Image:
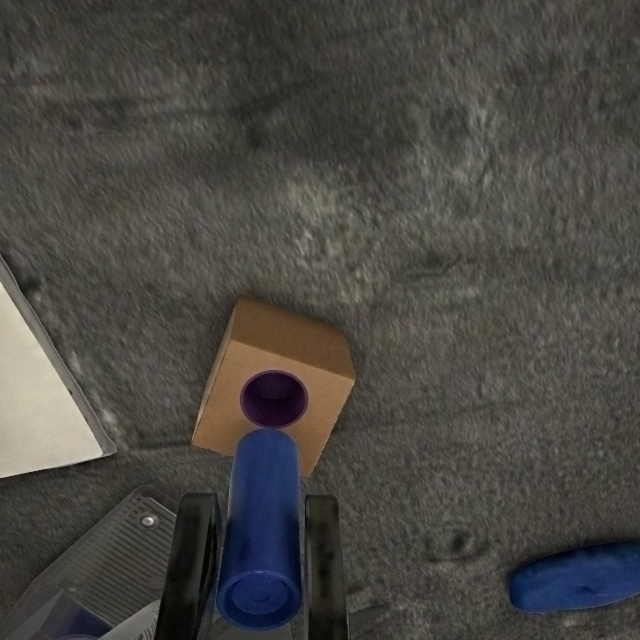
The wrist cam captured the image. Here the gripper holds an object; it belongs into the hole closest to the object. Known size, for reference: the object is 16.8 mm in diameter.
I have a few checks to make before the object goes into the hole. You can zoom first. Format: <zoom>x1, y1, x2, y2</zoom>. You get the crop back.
<zoom>80, 220, 470, 610</zoom>
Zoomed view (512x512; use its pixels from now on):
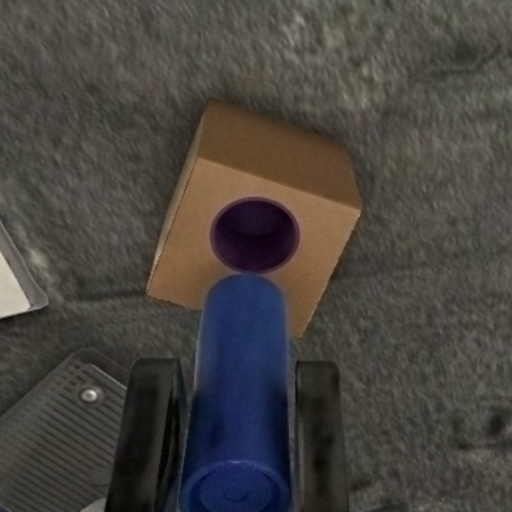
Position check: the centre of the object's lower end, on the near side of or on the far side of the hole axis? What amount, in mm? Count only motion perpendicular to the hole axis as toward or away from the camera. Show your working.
Leading end at (244, 308), hole at (255, 236)
Gap along the axis ≈ 28.4 mm
Pushed straight in, it lands at (247, 234)
Its miss has a component of 2.2 px to the near side
Scale that way ≈ 3.66 px/mm
Offset = 2.2 / 3.66 = 0.6 mm
Answer: 0.6 mm to the near side
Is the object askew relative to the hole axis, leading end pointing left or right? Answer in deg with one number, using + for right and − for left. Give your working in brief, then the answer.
Leading end at (244, 308)
30 mm back along its center line: (239, 423)
If it were straight, that would be at (240, 423)
The difference has a component of 1.0 px left
At about 6.25 px/mm, that's 1.0 / 6.25 = 0.2 mm
Its tail end leans asin(0.2 / 30) = 0° that way
Answer: 0
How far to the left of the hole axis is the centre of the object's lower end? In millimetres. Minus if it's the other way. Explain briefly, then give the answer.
Leading end at (244, 308), hole at (255, 236)
Gap along the axis ≈ 28.4 mm
Pushed straight in, it lands at (247, 234)
Its miss has a component of 7.2 px left
Scale that way ≈ 4.25 px/mm
Offset = 7.2 / 4.25 = 1.7 mm
Answer: +1.7
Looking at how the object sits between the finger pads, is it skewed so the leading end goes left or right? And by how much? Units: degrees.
1° left
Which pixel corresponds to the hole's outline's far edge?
(253, 271)
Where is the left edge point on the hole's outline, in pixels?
(213, 235)
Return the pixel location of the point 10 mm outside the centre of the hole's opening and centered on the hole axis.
(254, 260)
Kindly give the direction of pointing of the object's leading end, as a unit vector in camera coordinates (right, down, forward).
[-0.06, -0.39, 0.92]
